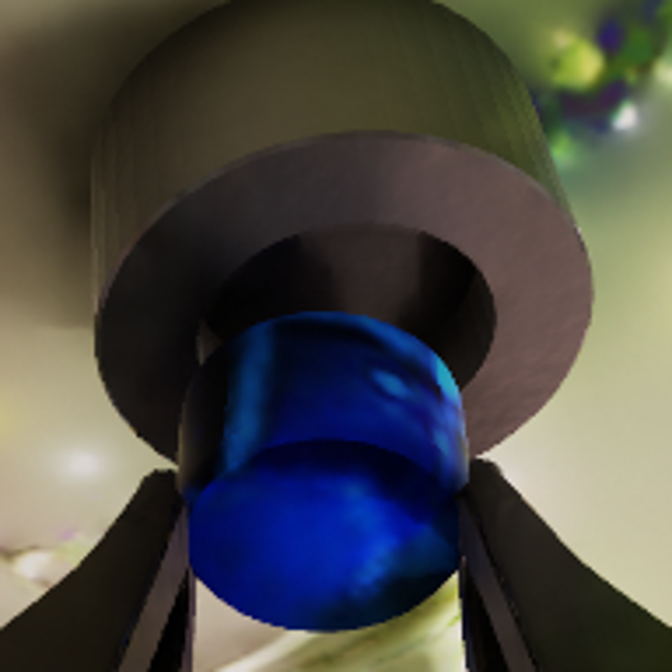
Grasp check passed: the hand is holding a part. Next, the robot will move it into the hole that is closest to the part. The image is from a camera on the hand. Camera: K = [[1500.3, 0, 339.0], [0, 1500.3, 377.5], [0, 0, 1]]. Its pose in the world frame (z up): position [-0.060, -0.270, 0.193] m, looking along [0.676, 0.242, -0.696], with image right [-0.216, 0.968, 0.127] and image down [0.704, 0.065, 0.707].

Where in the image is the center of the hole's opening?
(348, 339)

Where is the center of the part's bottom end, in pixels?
(322, 423)

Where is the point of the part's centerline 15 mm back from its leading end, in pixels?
(323, 503)

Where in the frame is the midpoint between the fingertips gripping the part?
(324, 499)

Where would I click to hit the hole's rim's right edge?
(496, 313)

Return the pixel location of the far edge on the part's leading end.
(339, 522)

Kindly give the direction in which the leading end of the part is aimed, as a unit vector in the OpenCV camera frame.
[-0.02, -0.64, 0.77]

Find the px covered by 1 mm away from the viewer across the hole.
5.5

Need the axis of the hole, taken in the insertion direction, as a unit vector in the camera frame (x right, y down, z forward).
[-0.13, -0.71, 0.70]

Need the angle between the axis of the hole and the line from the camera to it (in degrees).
45

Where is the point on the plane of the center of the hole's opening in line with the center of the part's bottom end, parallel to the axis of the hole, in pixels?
(317, 392)

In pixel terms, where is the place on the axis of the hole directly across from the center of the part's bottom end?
(353, 370)

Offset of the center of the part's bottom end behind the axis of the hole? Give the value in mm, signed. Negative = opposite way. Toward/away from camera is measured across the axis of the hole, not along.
+8.9

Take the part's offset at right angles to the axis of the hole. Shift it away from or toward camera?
Toward

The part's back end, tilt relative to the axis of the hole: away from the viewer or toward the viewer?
Toward

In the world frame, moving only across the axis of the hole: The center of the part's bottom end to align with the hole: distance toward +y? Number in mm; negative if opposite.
+1.9

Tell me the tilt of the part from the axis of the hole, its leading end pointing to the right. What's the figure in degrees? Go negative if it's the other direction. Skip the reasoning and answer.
+5

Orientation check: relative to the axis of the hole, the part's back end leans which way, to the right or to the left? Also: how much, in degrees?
5° left

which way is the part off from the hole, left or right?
left

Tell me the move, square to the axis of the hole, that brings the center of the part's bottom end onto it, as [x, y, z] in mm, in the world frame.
[-10.2, 1.9, 0.0]

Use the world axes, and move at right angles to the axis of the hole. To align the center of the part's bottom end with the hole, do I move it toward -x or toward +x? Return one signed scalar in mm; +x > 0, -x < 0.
-10.2

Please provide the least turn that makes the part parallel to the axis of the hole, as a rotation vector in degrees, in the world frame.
[-7, 4, 0]
